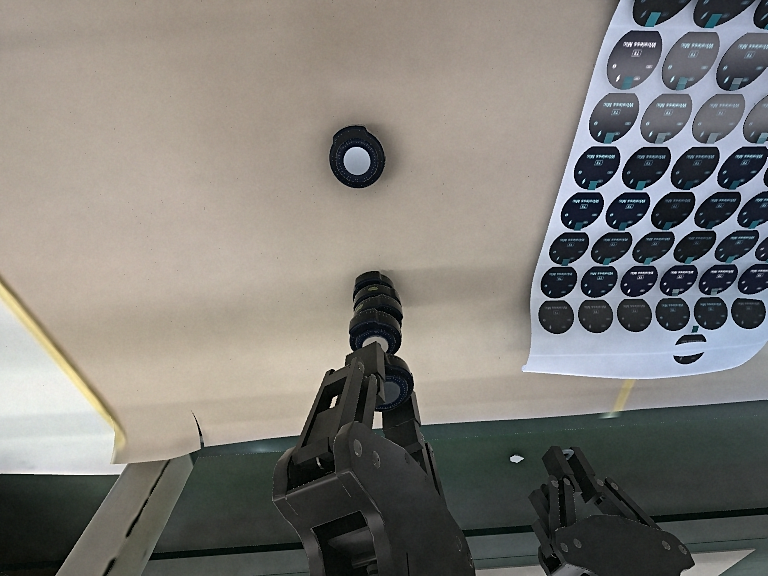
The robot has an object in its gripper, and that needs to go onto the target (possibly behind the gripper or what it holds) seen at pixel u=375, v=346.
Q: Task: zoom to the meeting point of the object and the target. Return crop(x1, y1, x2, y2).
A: crop(330, 300, 430, 400)
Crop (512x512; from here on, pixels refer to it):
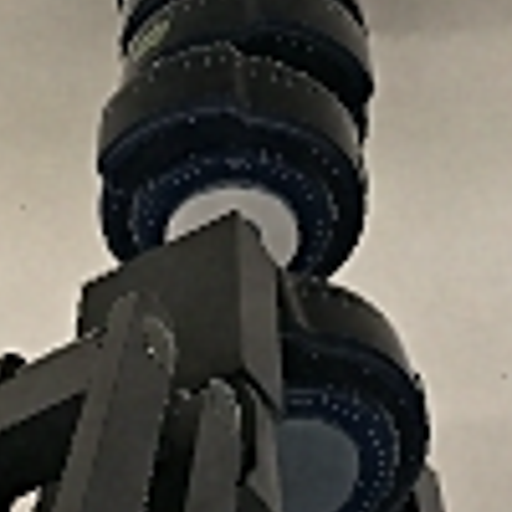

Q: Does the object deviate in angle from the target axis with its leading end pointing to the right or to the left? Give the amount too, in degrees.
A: 8° left

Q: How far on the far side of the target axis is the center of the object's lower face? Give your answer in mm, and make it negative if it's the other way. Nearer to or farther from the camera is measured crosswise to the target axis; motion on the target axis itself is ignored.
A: +6.3

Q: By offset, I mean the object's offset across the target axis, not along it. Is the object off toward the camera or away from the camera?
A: away from the camera

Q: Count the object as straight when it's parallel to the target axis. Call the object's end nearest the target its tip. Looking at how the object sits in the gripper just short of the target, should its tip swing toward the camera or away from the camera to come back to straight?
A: Its tip should swing 8° toward the camera.

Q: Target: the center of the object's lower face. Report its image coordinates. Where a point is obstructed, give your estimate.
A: x=262, y=386

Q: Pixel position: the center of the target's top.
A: x=232, y=240

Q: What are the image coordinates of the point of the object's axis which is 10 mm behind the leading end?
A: x=279, y=455

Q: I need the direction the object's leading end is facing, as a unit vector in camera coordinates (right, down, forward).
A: [-0.17, -0.41, 0.90]

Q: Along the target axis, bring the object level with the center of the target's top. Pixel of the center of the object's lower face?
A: x=258, y=282

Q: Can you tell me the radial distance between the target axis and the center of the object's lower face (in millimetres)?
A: 6.8

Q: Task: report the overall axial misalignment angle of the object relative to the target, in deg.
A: 11
